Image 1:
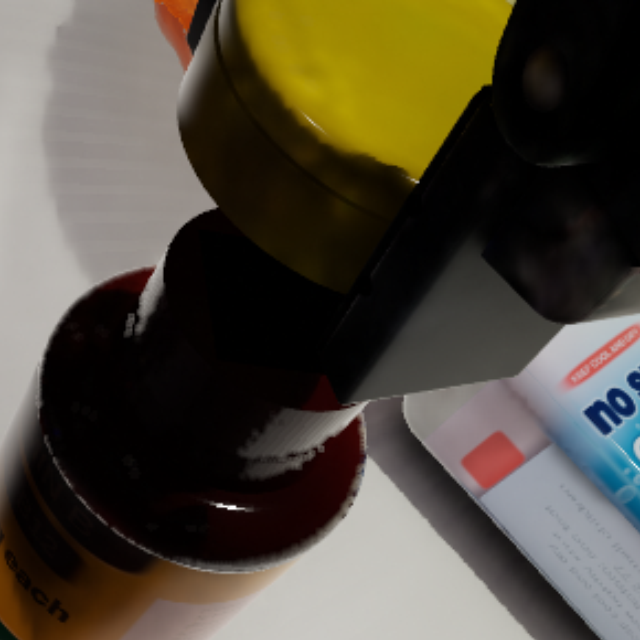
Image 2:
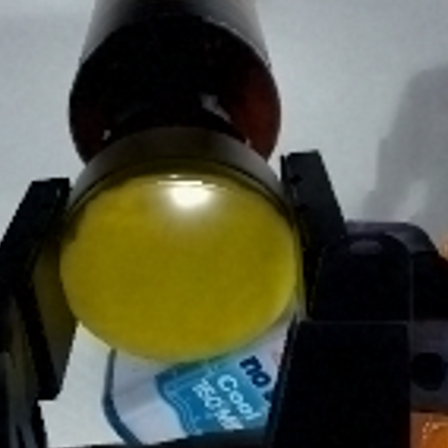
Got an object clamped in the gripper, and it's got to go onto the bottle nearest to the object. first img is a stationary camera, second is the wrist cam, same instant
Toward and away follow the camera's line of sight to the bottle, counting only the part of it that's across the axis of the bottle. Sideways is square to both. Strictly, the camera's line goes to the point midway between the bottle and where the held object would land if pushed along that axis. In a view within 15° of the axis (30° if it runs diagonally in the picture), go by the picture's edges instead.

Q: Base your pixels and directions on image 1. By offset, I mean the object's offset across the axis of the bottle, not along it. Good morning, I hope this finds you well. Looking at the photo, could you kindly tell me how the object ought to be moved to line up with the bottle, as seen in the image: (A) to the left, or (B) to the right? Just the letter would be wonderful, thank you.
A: B
